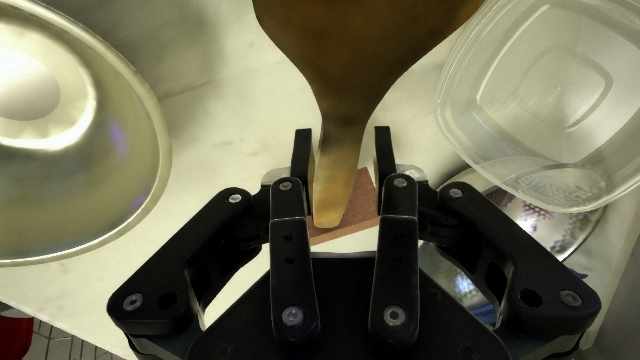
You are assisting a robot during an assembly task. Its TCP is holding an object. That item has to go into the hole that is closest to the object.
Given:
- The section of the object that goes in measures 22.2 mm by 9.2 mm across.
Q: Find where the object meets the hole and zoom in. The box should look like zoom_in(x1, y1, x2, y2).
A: zoom_in(290, 180, 390, 280)
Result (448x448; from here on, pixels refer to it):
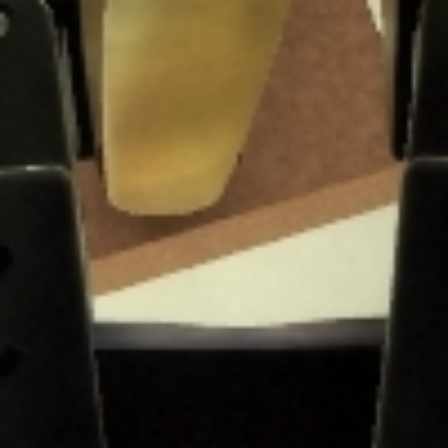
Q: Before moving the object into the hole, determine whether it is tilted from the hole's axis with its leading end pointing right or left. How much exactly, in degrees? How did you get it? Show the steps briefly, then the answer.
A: Leading end at (162, 190)
50 mm back along its center line: (176, 114)
If it were straight, that would be at (173, 108)
The difference has a component of 3.7 px right
At about 6.29 px/mm, that's 3.7 / 6.29 = 0.6 mm
Its tail end leans asin(0.6 / 50) = 1° that way, so its leading end points left
Answer: Left, 1°
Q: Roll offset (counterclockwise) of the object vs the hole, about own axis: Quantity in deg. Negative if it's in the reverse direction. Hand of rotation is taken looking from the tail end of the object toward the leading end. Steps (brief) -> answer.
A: Across its leading end, its midline runs from (122, 192) to (202, 189)
Matched to the hole, that would run from (124, 202) to (200, 179)
So it's rolled about 15° clockwise
Answer: -15
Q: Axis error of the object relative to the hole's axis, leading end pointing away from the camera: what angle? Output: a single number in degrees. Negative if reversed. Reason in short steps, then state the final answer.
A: Leading end at (162, 190)
50 mm back along its center line: (176, 114)
If it were straight, that would be at (173, 108)
The difference has a component of 5.4 px towards the camera
At about 5.99 px/mm, that's 5.4 / 5.99 = 0.9 mm
Its tail end leans asin(0.9 / 50) = 1° that way, so its leading end points away from the camera
Answer: +1
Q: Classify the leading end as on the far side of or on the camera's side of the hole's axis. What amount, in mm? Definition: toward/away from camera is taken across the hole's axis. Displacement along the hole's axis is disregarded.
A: Camera's side, 7.1 mm
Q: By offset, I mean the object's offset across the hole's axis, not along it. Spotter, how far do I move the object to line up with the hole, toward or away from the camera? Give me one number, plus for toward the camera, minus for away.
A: -7.1 mm
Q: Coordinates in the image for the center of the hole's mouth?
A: (168, 157)
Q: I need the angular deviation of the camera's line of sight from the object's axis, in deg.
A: 14°
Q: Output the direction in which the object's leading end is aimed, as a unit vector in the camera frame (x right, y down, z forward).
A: [-0.03, 0.34, 0.94]
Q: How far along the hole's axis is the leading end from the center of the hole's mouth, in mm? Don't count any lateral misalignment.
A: Can't tell exactly at this size: about 0 to 22 mm. A closer look would settle it.
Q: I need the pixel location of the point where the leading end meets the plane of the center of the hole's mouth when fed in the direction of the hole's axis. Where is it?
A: (162, 193)
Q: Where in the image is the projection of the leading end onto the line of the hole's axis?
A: (168, 154)
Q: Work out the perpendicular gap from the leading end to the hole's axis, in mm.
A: 7.1 mm
